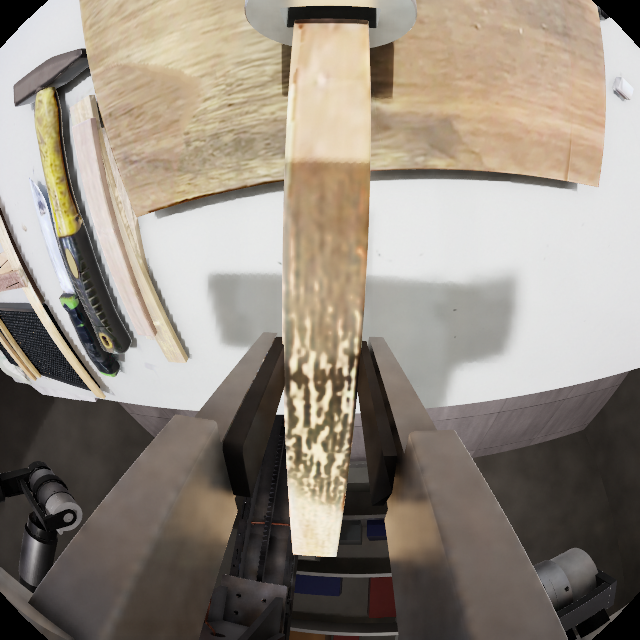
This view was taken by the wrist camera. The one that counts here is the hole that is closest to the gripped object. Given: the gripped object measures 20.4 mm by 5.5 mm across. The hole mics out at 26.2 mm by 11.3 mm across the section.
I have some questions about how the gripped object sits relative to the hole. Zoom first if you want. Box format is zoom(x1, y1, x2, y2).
zoom(180, 0, 490, 310)
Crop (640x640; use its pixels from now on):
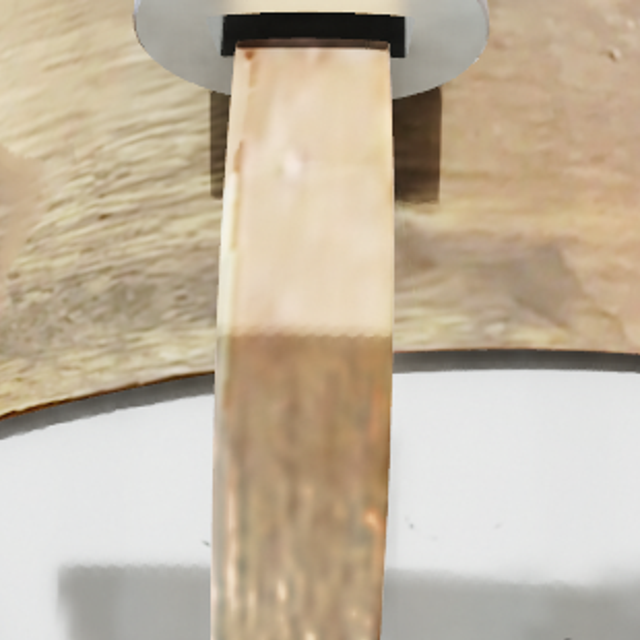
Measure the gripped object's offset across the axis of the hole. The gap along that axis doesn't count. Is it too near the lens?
No
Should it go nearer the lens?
Yes
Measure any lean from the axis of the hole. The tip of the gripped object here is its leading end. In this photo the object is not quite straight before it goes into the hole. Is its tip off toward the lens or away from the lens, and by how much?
Away from the lens, 8°
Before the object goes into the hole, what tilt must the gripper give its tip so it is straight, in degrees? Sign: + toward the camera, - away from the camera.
+8°
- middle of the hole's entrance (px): (311, 33)
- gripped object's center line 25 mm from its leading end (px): (309, 183)
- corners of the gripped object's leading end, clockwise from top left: (235, 39), (389, 40), (386, 63), (240, 61)
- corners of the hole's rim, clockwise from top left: (204, 16), (415, 17), (406, 58), (219, 57)
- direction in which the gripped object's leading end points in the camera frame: [0.03, -0.96, -0.28]
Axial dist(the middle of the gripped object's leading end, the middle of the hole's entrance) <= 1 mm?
yes
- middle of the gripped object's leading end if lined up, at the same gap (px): (310, 35)
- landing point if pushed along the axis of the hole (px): (312, 46)
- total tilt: 8°
